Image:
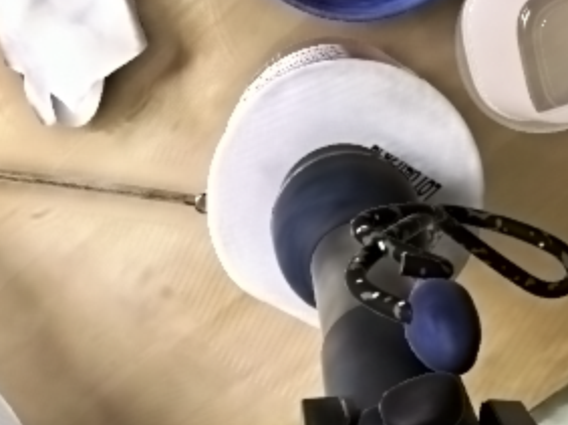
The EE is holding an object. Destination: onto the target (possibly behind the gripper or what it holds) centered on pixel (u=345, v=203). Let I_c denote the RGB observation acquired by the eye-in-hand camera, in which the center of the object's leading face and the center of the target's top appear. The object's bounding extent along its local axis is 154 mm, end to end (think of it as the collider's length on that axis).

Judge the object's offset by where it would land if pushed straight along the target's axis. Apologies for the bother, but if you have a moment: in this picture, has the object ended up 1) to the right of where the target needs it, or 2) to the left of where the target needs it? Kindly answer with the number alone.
2

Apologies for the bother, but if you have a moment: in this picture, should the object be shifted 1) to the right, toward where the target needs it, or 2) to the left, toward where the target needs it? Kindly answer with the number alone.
1

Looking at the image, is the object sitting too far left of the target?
Yes

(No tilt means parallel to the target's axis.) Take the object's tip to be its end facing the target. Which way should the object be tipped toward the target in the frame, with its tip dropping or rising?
dropping

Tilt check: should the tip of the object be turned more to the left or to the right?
right

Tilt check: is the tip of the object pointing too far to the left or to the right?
left

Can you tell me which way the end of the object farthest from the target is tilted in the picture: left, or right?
Right
